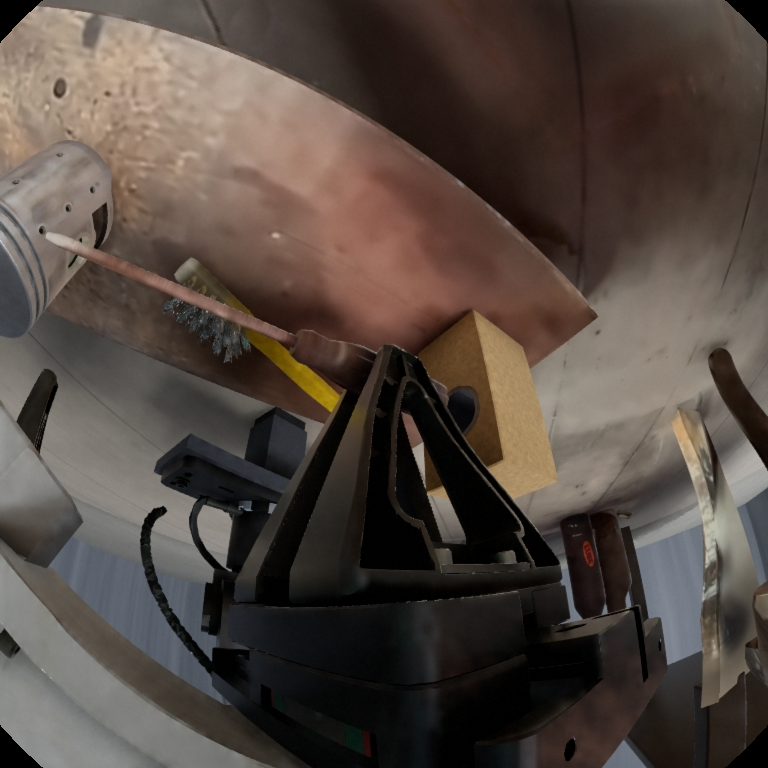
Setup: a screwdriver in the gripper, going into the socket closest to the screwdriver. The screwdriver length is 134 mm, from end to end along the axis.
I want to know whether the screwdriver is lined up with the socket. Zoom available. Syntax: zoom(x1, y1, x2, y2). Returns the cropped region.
zoom(330, 320, 580, 570)
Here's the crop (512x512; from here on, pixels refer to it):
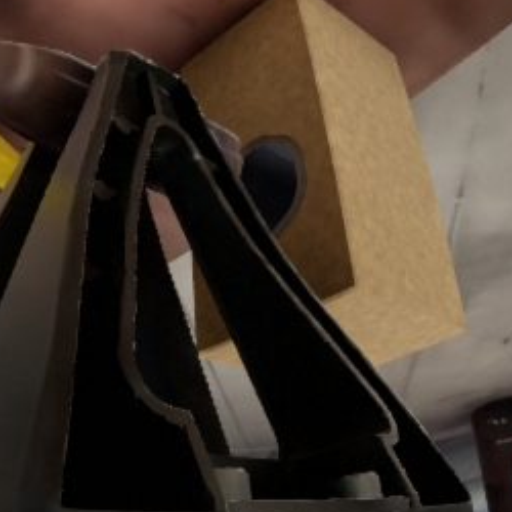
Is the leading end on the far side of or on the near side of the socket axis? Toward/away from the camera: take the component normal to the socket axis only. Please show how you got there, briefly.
Leading end at (221, 173), socket at (258, 192)
Gap along the axis ≈ 14.8 mm
Pushed straight in, it lands at (278, 200)
Its miss has a component of 22.2 px to the near side
Scale that way ≈ 3.55 px/mm
Offset = 22.2 / 3.55 = 6.3 mm
So: near side
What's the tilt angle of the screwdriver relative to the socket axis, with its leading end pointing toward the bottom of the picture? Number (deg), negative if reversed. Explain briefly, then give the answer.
Leading end at (221, 173)
30 mm back along its center line: (78, 110)
If it were straight, that would be at (78, 105)
The difference has a component of 4.8 px toward the bottom of the picture
At about 6.67 px/mm, that's 4.8 / 6.67 = 0.7 mm
Its rear end leans asin(0.7 / 30) = 1° that way, so its leading end points toward the top of the picture
So: -1
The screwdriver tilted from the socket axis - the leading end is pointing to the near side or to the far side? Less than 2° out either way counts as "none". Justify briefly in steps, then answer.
If it were straight, the screwdriver would be seen about 52° from end-on
It's seen about 51° from end-on
Its rear end leans 52 - 51 = 1° to the near side, so its leading end points to the far side
So: none
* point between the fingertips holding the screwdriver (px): (111, 98)
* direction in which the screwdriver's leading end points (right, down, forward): [0.80, 0.34, 0.50]
